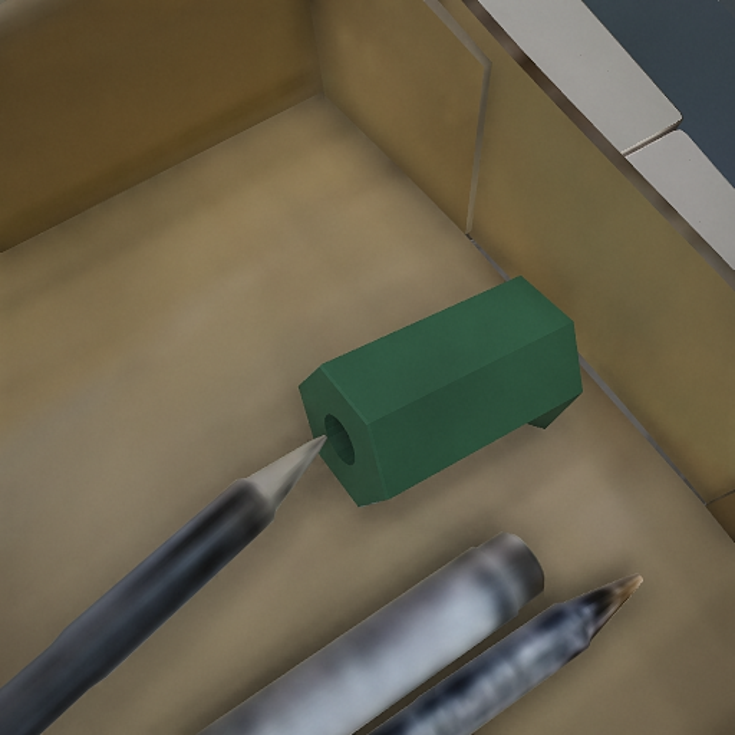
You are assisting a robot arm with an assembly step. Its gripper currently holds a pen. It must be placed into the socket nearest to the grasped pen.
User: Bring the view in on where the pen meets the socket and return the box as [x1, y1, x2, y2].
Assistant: [140, 300, 420, 580]
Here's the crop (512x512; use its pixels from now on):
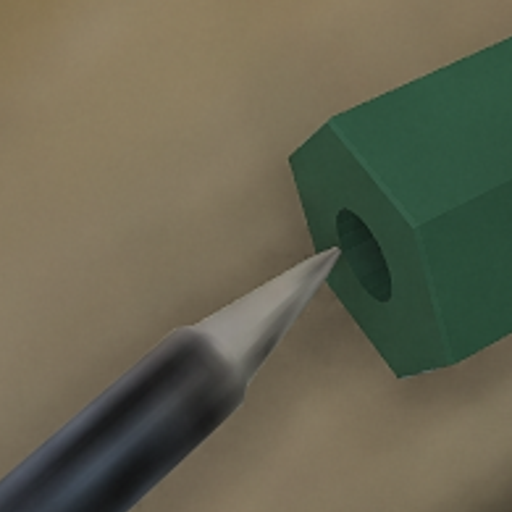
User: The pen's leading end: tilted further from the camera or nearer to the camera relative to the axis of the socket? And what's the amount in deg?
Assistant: 7° further
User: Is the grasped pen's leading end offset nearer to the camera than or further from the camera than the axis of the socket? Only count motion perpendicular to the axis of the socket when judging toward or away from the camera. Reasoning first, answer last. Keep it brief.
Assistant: Leading end at [337, 250], socket at [363, 255]
Gap along the axis ≈ 0.9 mm
Pushed straight in, it lands at [344, 246]
Its miss has a component of 13.4 px further from the camera
Scale that way ≈ 2.96 px/mm
Offset = 13.4 / 2.96 = 4.5 mm
So: Further
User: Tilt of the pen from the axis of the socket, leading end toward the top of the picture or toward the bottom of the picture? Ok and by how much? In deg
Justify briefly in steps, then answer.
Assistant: Leading end at [337, 250]
30 mm back along its center line: [142, 426]
If it were straight, that would be at [97, 368]
The difference has a component of 70.8 px toward the bottom of the picture
At about 9.55 px/mm, that's 70.8 / 9.55 = 7.4 mm
Its tail end leans asin(7.4 / 30) = 14° that way, so its leading end points toward the top of the picture
So: 14° up
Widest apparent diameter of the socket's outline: 103 px
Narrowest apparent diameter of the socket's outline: 35 px
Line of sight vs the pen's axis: 65°
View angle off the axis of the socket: 70°
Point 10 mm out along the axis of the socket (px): [286, 294]
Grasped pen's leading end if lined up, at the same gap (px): [356, 259]
